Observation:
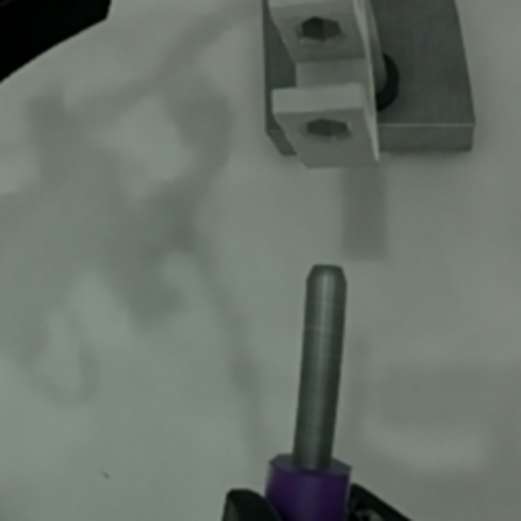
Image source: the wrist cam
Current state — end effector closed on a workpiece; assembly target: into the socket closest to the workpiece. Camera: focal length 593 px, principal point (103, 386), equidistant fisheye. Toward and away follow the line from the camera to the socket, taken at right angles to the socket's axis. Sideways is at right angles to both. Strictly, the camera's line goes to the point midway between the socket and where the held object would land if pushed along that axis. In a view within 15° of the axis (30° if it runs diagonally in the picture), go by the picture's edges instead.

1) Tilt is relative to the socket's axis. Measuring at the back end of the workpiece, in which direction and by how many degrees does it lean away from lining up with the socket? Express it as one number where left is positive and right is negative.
+2°

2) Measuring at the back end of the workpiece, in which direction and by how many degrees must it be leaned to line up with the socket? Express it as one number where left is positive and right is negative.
-2°

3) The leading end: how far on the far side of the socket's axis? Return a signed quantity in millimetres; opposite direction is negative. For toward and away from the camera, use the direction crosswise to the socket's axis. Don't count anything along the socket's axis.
-5.5

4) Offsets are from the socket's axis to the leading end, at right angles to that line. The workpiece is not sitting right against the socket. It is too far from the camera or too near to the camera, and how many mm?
Too near to the camera, by 5.5 mm.

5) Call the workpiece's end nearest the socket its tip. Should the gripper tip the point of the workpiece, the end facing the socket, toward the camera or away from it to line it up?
Away from it

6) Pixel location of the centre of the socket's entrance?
(325, 131)

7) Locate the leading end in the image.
(327, 265)

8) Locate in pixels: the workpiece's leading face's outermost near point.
(327, 264)

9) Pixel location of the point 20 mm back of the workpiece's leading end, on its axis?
(320, 371)

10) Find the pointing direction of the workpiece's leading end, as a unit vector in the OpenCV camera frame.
[0.04, -0.99, -0.16]

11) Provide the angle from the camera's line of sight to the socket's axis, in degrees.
66

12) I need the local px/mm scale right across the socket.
4.8

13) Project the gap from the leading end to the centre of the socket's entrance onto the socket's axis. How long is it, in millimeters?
29.9 mm

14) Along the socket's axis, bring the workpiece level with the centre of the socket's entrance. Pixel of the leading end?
(325, 119)
